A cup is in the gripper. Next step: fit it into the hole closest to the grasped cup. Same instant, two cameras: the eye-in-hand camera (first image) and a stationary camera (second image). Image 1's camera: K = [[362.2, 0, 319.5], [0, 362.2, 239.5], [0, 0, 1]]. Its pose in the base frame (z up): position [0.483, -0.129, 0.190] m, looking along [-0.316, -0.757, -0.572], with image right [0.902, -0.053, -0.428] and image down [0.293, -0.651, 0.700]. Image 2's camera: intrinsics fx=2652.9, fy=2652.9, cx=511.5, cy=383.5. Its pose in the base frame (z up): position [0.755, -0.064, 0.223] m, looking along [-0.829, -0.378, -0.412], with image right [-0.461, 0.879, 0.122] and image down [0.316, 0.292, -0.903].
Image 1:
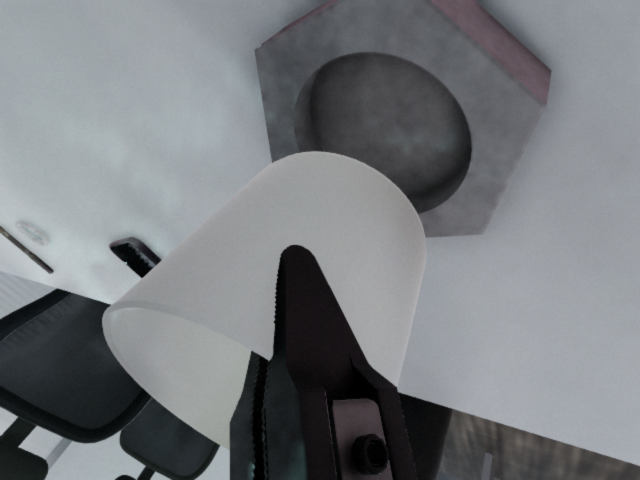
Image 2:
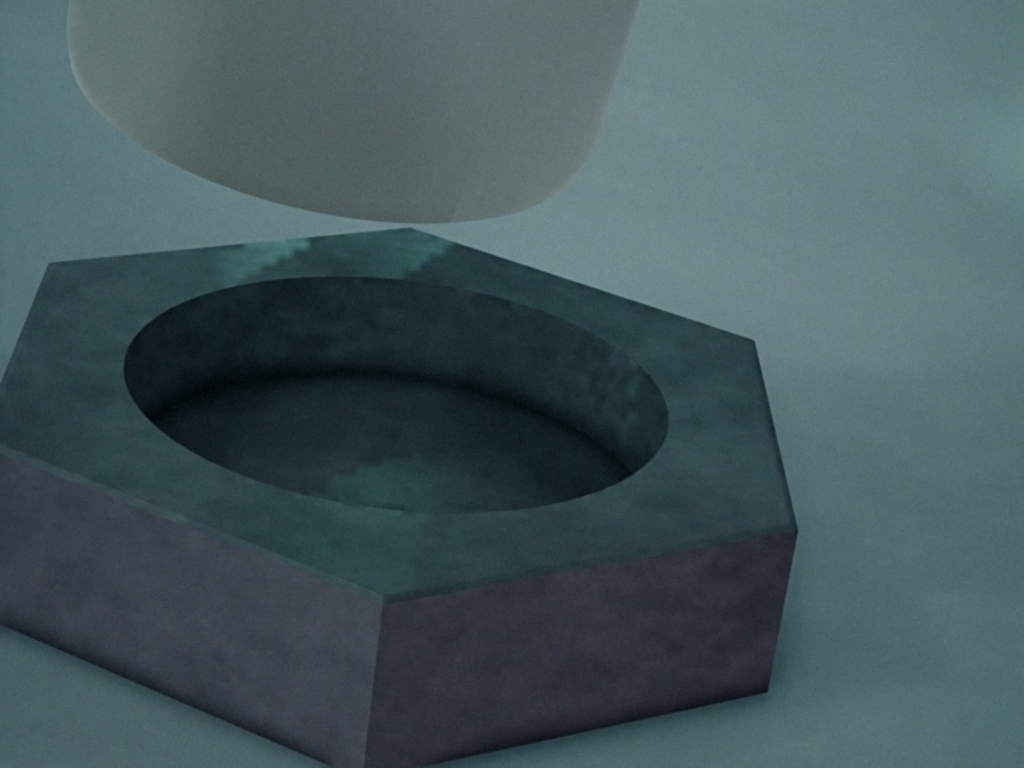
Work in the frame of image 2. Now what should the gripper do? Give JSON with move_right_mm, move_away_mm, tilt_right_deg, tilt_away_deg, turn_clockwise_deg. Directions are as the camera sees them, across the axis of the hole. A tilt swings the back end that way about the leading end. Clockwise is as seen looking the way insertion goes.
{"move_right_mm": 14.0, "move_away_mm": -10.5, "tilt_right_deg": -6, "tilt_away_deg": 6, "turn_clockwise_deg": 0}
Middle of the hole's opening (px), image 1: [374, 147]
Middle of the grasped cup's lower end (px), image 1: [333, 233]
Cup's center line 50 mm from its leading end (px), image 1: [276, 329]
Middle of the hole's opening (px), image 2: [398, 384]
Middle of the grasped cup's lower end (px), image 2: [331, 98]
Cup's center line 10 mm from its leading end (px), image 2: [344, 35]
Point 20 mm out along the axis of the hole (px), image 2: [413, 256]
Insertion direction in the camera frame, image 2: [-0.12, 0.90, 0.41]
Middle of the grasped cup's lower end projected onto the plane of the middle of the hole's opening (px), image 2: [306, 344]
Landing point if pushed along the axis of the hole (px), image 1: [366, 177]
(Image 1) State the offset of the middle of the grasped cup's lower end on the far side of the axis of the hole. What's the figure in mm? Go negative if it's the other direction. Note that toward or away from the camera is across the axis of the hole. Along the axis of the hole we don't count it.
17.1
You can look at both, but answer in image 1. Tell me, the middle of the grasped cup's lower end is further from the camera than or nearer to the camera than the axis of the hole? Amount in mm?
Further, 17.1 mm
